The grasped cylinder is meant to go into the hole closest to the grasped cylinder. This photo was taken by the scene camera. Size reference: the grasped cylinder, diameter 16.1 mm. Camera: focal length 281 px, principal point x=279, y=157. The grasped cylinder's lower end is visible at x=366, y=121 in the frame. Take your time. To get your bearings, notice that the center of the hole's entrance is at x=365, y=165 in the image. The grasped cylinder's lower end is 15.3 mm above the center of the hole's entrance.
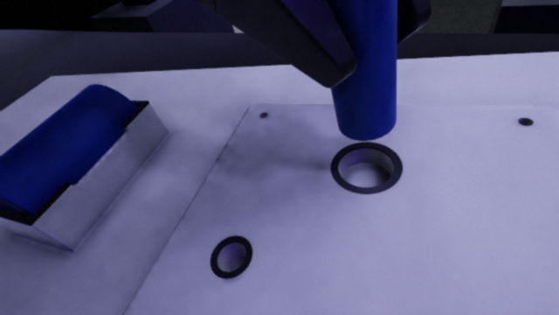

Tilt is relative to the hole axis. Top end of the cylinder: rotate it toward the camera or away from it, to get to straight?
Away

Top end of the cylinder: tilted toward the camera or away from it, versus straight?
Toward

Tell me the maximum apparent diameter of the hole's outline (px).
56 px

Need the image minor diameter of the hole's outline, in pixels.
41 px

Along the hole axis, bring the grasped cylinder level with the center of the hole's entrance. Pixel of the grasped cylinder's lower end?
x=366, y=157

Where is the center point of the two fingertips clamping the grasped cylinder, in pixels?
x=381, y=54

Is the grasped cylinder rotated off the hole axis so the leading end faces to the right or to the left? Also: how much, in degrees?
right, 3.3 degrees

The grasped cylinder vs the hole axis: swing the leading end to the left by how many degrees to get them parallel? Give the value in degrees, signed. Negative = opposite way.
3.3

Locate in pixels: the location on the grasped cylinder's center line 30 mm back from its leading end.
x=356, y=19

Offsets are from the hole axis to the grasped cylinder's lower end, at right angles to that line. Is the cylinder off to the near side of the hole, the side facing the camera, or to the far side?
far

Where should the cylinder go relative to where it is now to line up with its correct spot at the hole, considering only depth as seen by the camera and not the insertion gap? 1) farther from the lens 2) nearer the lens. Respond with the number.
2

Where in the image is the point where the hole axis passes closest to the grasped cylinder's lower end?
x=364, y=130

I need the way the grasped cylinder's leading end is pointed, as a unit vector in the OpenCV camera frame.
[0.29, 0.64, 0.71]

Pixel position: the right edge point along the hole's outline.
x=394, y=165
